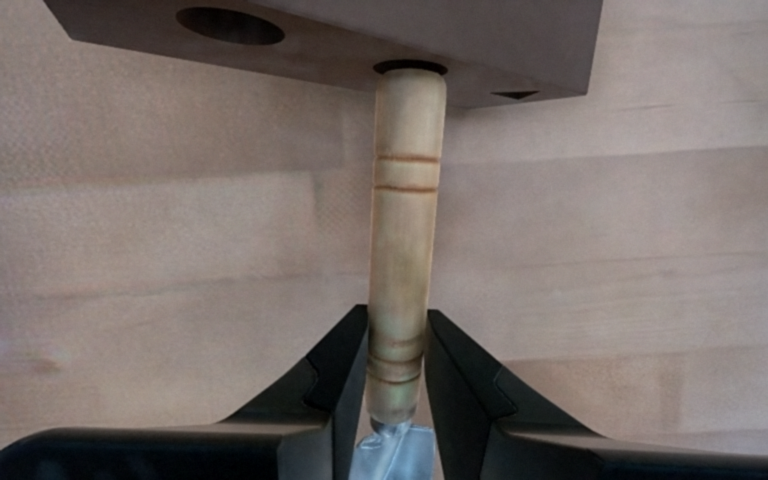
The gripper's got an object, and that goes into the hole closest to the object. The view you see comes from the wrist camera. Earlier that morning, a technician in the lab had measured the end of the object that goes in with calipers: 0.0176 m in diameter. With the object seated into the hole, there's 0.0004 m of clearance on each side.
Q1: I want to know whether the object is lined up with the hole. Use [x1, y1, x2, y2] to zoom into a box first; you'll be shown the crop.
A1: [230, 0, 570, 340]
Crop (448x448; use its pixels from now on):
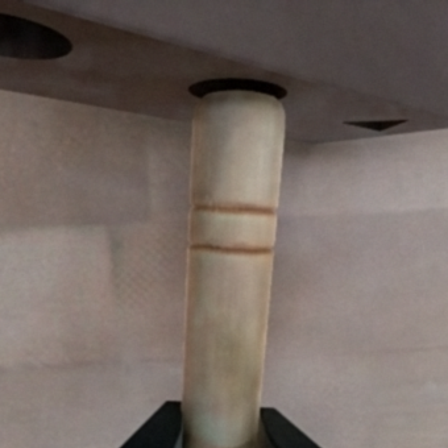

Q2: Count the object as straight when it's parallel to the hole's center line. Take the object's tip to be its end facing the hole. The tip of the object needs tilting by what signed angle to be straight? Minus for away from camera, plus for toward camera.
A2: -2°

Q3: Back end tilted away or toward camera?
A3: away

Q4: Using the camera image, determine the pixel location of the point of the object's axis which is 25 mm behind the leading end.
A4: (232, 232)

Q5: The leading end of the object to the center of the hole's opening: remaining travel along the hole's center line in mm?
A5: 0.5 mm

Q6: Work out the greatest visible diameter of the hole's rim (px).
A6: 100

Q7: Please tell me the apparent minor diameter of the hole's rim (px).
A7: 26

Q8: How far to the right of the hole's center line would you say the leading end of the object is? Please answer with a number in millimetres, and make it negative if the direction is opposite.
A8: 0.5

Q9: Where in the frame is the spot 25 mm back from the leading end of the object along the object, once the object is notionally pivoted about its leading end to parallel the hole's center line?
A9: (230, 232)

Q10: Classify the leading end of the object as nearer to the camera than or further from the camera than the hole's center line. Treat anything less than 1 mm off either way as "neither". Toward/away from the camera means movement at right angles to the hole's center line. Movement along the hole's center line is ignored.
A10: neither

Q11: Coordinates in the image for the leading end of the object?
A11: (240, 95)

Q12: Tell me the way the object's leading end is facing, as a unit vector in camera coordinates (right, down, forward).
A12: [0.04, -0.97, -0.25]

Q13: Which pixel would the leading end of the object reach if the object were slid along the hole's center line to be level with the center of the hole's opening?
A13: (240, 92)

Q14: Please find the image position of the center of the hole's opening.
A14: (237, 92)
